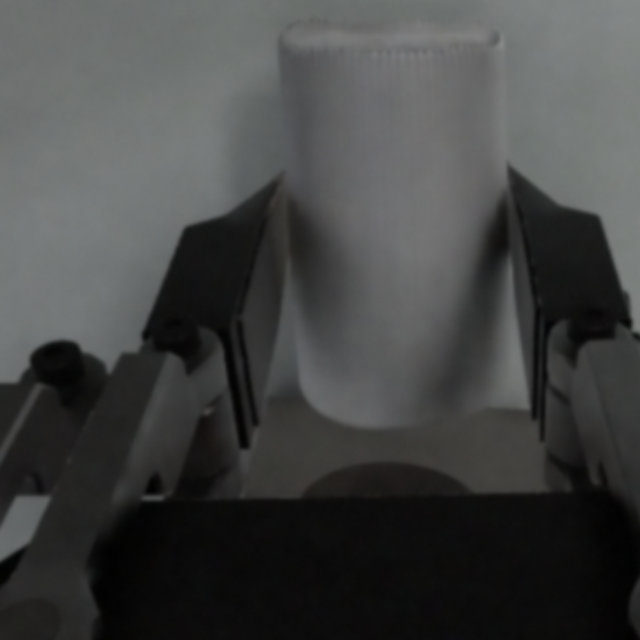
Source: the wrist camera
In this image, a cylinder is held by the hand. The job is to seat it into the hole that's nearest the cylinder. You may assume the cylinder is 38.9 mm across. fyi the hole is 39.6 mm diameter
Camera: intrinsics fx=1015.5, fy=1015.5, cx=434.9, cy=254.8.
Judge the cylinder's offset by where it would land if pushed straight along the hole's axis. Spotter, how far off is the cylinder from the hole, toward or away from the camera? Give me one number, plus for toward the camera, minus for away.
+2 mm
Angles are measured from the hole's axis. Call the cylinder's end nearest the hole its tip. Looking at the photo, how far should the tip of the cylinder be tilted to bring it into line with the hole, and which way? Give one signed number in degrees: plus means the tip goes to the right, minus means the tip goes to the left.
-6°
